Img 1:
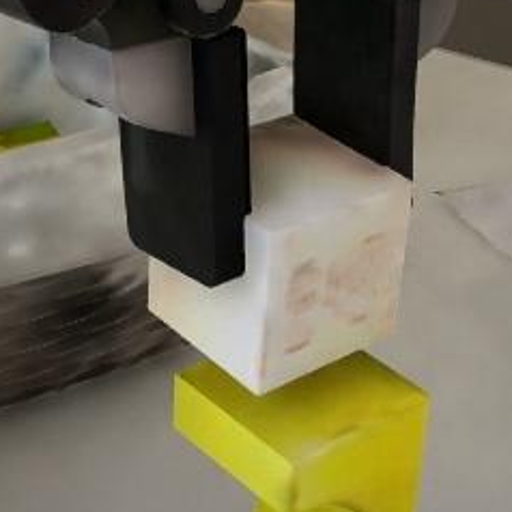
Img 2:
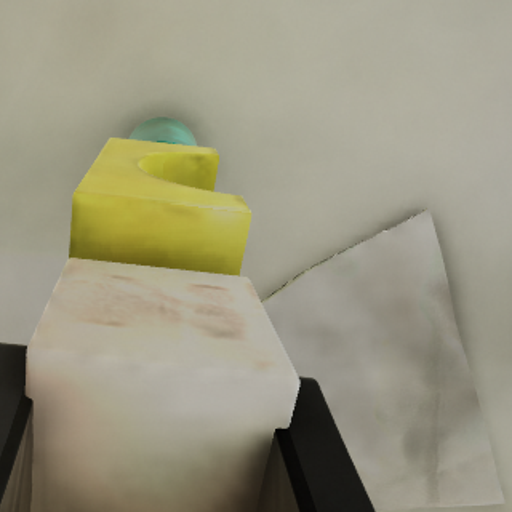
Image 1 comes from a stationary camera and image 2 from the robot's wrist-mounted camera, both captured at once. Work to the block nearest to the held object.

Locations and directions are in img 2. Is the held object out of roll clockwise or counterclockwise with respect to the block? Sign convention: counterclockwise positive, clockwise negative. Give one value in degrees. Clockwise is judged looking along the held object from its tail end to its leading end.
0
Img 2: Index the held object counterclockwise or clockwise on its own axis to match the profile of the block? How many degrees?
0 degrees
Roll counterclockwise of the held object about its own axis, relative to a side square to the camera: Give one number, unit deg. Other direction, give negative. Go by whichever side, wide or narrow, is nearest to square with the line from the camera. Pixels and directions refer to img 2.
-6
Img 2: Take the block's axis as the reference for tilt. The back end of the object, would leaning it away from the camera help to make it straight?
Yes
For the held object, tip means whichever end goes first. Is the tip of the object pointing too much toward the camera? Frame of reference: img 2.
No
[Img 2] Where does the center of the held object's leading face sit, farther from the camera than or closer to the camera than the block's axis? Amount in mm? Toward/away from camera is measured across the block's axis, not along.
farther, 8.0 mm
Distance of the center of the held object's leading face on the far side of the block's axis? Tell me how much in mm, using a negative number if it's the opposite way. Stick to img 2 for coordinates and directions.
8.0
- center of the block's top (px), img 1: (303, 383)
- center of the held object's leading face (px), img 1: (271, 322)
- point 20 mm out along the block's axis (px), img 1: (311, 275)
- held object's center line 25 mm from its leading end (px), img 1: (282, 186)
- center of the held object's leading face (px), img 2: (147, 345)
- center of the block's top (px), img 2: (150, 282)
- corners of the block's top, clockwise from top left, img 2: (72, 190), (253, 210), (221, 365), (62, 343)
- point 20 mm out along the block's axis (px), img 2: (147, 343)
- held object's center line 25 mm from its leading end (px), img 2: (146, 452)
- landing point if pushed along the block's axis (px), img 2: (148, 322)
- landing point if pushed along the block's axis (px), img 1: (268, 362)
